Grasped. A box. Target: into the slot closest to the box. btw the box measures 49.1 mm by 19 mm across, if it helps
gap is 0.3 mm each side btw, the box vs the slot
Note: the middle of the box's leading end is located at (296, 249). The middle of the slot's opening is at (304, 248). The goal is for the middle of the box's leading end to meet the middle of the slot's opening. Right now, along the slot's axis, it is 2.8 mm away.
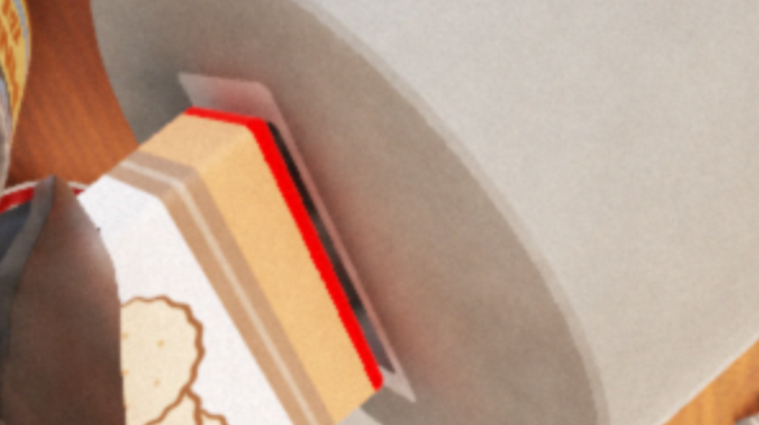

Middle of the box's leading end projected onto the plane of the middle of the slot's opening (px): (311, 236)
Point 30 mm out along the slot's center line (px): (152, 378)
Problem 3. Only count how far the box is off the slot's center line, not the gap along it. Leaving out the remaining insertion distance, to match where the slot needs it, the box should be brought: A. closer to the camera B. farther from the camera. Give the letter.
B
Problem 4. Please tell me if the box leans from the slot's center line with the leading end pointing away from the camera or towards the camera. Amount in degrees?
Away, 1 degree
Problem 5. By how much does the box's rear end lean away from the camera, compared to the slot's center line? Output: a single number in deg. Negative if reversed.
-1
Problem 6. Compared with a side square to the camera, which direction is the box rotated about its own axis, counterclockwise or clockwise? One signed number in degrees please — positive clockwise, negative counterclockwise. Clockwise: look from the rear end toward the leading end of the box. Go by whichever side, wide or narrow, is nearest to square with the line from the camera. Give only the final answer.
36
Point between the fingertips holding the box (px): (111, 411)
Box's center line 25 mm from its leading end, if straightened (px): (164, 362)
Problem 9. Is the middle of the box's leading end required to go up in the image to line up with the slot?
No
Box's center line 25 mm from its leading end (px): (161, 359)
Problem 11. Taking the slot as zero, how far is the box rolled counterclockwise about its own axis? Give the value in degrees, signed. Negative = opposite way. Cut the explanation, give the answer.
1
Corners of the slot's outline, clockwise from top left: (198, 101), (276, 124), (399, 380), (323, 334)
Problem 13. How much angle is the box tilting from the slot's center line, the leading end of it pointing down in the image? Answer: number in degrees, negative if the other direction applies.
1
